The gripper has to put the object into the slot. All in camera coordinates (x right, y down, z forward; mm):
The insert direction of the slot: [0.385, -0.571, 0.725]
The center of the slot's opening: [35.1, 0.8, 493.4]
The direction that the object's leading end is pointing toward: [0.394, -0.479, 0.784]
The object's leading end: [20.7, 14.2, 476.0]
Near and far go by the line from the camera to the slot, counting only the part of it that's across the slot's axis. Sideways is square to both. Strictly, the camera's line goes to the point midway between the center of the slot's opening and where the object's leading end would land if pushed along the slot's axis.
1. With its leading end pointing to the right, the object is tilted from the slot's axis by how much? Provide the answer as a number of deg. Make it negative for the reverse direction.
+3
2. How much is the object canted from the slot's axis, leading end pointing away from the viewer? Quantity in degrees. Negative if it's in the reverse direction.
+6
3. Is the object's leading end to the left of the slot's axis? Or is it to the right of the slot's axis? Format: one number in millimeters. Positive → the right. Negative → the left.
-4.6
